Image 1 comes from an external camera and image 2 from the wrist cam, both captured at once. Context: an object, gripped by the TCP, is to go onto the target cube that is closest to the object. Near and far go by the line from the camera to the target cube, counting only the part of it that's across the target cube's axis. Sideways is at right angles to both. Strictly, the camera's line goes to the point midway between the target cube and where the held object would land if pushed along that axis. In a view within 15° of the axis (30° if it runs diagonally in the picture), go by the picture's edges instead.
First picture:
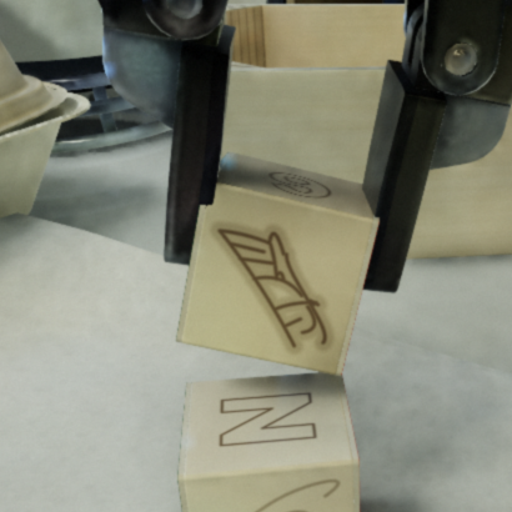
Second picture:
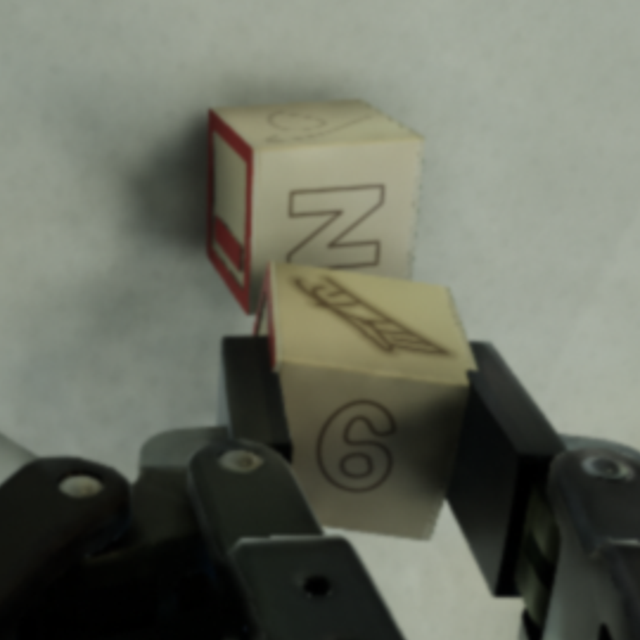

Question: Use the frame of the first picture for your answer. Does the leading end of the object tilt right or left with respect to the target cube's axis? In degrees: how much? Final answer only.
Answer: Left, 15°
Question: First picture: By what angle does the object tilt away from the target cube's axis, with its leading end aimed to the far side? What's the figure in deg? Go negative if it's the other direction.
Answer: -6
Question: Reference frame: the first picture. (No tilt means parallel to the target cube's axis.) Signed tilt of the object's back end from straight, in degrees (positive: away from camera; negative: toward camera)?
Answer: +6°
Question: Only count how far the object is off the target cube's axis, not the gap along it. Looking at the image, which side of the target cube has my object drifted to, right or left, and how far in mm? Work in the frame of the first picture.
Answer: Right, 1.1 mm
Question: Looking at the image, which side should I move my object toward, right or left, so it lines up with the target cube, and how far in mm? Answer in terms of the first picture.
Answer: Left, 1.1 mm
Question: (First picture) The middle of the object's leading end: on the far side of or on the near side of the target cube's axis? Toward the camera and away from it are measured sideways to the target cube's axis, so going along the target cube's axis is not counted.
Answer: Far side
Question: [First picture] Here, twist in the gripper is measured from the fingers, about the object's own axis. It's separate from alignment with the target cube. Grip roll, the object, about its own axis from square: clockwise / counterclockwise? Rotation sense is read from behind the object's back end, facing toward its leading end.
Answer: Clockwise
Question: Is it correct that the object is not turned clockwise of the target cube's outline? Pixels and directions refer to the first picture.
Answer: No
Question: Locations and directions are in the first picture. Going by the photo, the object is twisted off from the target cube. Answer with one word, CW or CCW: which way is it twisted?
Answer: CW
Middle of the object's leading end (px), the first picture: (267, 331)
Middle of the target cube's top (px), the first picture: (267, 418)
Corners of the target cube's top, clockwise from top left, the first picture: (186, 380), (341, 368), (360, 461), (176, 477)
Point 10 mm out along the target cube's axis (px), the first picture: (263, 370)
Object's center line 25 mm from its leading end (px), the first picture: (293, 207)
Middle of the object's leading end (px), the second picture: (338, 347)
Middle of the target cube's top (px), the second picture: (335, 229)
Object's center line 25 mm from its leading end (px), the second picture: (352, 436)
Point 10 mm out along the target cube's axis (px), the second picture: (356, 249)
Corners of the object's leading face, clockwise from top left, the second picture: (268, 258), (448, 284), (402, 428), (237, 405)
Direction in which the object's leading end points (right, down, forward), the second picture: [0.05, -0.53, 0.85]
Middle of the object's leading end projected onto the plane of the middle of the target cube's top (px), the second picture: (323, 329)
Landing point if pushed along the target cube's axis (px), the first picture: (269, 364)
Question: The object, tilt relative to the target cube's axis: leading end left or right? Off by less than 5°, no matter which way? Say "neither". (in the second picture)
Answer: Right
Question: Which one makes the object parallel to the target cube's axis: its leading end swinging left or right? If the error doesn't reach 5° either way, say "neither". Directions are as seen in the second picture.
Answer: Left
